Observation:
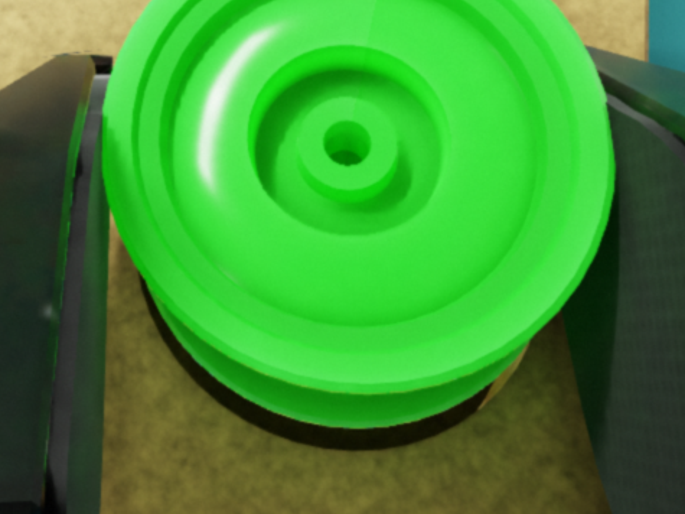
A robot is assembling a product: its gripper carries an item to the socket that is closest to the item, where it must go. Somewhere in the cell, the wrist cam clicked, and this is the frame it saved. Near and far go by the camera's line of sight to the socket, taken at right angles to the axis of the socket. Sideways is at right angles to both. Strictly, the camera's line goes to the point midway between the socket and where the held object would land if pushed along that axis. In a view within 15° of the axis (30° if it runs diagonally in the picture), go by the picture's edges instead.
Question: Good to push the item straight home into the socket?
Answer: No. Tilt the item's top 3.7° right and 7.2° farther from the camera, pivoting on its lower end. Then slide it straight in.
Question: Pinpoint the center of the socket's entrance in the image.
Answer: (335, 241)
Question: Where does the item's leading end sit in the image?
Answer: (341, 210)
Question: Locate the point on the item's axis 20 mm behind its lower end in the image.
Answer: (347, 133)
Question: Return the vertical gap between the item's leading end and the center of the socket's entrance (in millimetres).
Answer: 7 mm
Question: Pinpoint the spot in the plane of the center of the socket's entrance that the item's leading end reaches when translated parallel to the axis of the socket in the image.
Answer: (330, 240)
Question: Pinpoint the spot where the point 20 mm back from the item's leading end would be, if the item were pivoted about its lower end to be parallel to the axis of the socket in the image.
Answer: (378, 108)
